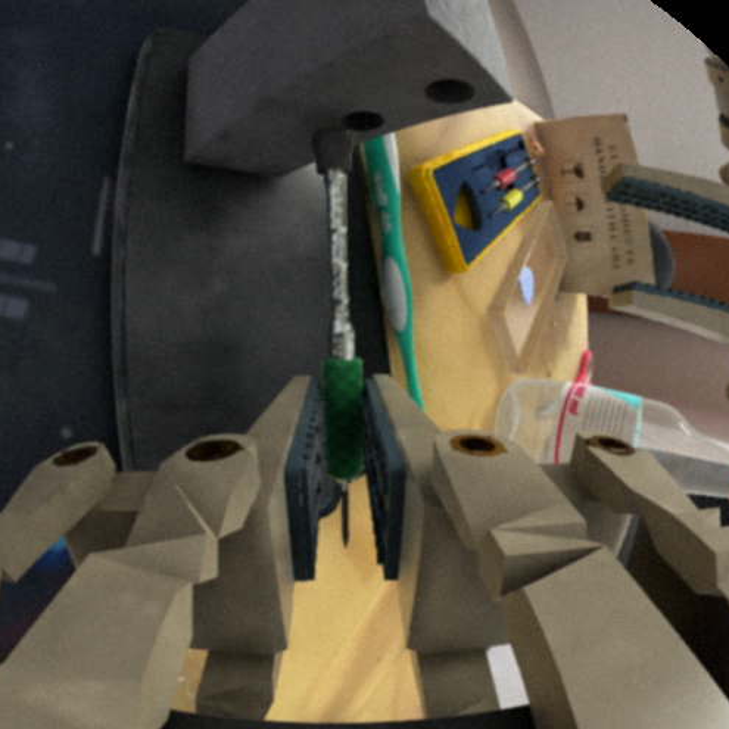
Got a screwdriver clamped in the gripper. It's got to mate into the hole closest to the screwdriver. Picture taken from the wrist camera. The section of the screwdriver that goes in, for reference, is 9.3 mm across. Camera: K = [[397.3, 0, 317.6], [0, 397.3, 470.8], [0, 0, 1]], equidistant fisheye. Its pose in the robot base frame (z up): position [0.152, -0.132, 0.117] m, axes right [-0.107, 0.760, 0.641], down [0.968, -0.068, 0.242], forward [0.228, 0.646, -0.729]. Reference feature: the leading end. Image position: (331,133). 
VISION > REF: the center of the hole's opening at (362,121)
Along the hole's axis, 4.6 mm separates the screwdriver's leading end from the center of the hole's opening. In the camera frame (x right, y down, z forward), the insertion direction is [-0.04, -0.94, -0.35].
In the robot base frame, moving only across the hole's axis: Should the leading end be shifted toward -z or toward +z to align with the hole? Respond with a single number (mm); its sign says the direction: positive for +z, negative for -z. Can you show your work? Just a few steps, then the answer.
Move to the right ≈ 7.1 mm, along [-0.13, 0.69, 0.71]
Move away from the viewer ≈ 2.8 mm, along [-0.14, 0.70, -0.70]
z: 7.1 × 0.71 + 2.8 × -0.7 = 3.1 mm
So: 3.1

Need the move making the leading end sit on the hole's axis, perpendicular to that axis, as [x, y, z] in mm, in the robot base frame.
[-1.3, 6.8, 3.1]

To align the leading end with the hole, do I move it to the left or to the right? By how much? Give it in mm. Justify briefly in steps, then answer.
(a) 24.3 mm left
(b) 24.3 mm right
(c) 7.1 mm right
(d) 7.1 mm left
Leading end at (331,133), hole at (362,121)
Gap along the axis ≈ 4.6 mm
Pushed straight in, it lands at (330,117)
Its miss has a component of 31.5 px to the left
Scale that way ≈ 4.44 px/mm
Offset = 31.5 / 4.44 = 7.1 mm
So: c

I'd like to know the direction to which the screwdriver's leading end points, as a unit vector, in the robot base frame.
[-0.96, -0.27, 0.09]

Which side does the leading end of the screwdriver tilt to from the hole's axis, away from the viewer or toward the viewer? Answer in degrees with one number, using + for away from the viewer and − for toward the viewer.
-7

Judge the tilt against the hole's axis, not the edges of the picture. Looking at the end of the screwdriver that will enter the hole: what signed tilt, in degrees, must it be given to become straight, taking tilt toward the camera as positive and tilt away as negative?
-7°

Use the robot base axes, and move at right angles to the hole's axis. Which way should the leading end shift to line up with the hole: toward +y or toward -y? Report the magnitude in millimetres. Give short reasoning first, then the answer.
Move to the right ≈ 7.1 mm, along [-0.13, 0.69, 0.71]
Move away from the viewer ≈ 2.8 mm, along [-0.14, 0.70, -0.70]
y: 7.1 × 0.69 + 2.8 × 0.7 = 6.9 mm
So: +y, 6.9 mm

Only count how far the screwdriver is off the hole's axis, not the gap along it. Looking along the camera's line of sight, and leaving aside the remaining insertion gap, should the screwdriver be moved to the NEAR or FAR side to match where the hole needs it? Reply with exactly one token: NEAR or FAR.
FAR

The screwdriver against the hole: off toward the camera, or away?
toward the camera

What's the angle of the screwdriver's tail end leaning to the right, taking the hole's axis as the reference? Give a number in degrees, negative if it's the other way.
0

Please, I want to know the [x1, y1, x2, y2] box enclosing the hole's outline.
[340, 111, 384, 130]

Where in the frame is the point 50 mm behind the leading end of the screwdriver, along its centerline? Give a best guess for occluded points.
(341,341)

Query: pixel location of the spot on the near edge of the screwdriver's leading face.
(330,126)

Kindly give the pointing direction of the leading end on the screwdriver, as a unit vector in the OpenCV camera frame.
[-0.05, -0.89, -0.46]

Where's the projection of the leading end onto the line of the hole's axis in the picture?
(363,137)
